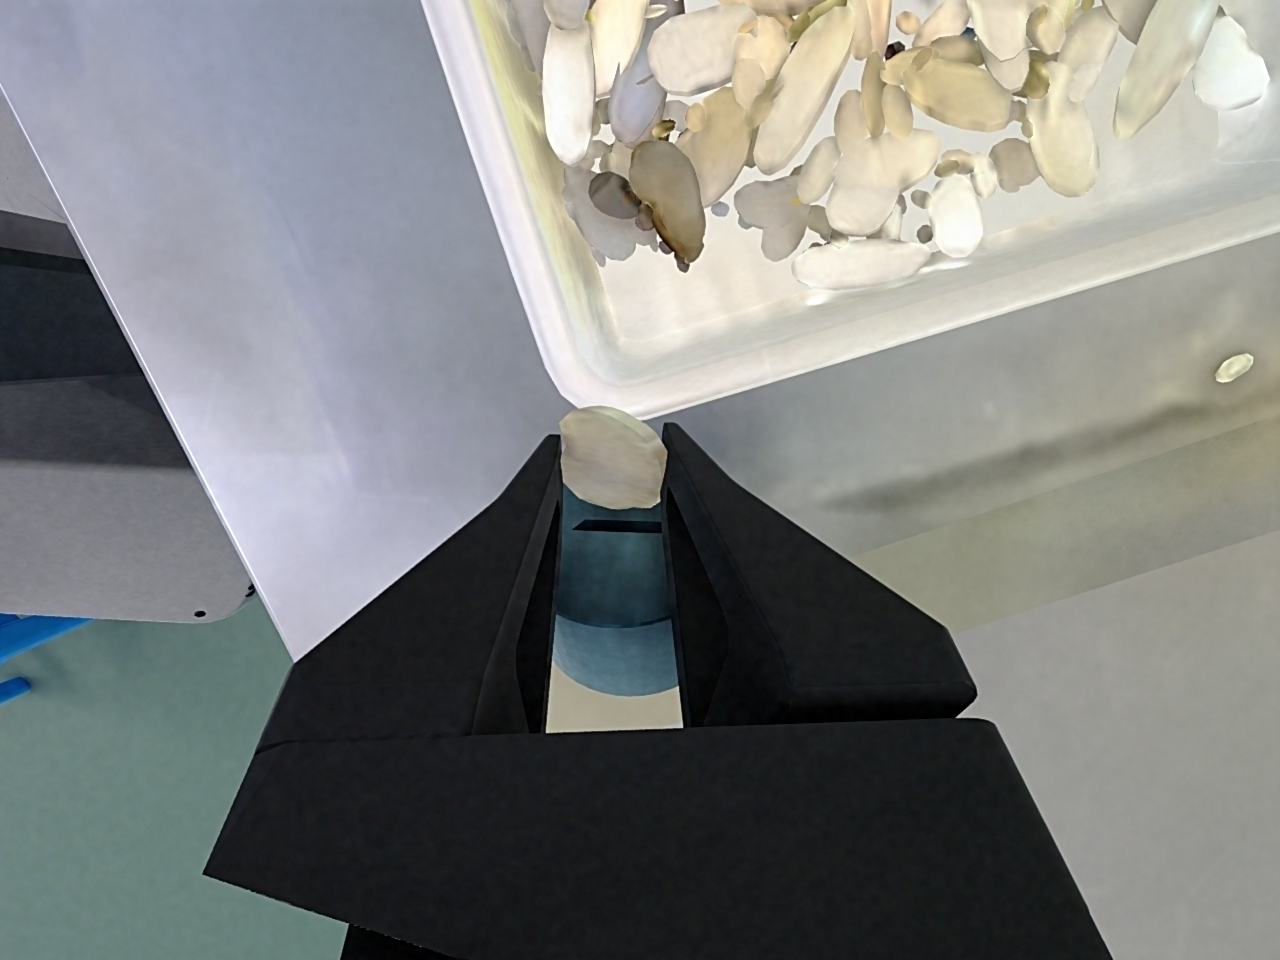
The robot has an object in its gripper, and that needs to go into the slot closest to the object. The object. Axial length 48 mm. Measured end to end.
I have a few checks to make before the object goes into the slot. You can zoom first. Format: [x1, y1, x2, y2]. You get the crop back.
[470, 280, 770, 580]
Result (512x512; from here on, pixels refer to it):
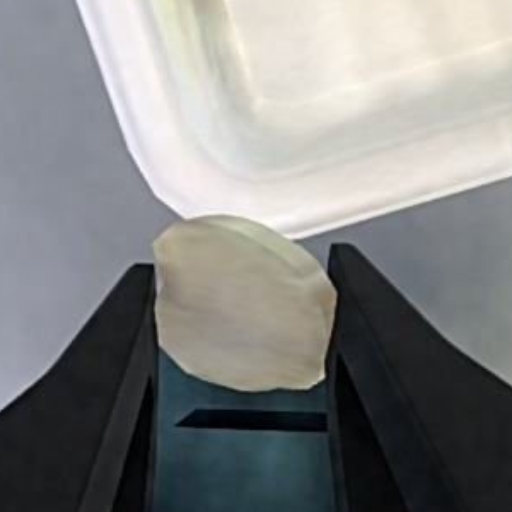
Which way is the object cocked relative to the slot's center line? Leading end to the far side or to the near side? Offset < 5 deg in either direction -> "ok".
Far side
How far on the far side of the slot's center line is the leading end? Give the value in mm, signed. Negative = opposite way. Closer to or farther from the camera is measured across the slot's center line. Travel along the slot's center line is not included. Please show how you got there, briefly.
Leading end at x=257, y=386, slot at x=264, y=420
Gap along the axis ≈ 2.3 mm
Pushed straight in, it lands at x=258, y=396
Its miss has a component of 24.5 px to the far side
Scale that way ≈ 4.84 px/mm
Offset = 24.5 / 4.84 = 5.1 mm
Answer: +5.1
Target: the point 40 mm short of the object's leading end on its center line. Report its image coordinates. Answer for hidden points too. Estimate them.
x=229, y=254
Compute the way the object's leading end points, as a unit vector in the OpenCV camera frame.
[0.05, 0.42, 0.91]
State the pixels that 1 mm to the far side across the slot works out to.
5.0
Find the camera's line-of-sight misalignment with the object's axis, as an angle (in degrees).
22 deg
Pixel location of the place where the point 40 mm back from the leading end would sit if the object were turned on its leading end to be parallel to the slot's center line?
x=226, y=160
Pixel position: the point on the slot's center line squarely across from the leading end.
x=263, y=409
